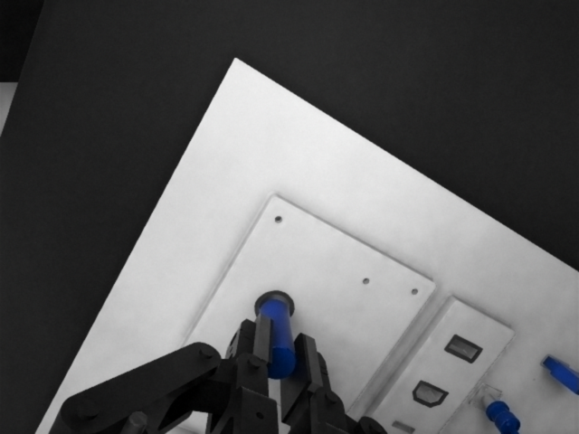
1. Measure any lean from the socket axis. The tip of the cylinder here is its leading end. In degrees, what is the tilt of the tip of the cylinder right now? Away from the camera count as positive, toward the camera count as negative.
+5°
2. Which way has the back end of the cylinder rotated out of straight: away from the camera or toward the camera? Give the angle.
Toward the camera, 5°
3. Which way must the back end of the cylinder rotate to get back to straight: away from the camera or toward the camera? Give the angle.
Away from the camera, 5°
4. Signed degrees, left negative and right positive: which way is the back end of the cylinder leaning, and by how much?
-3°
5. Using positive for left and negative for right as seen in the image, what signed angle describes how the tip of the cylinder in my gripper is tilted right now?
-3°
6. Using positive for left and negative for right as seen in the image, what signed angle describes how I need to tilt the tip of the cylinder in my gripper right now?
3°
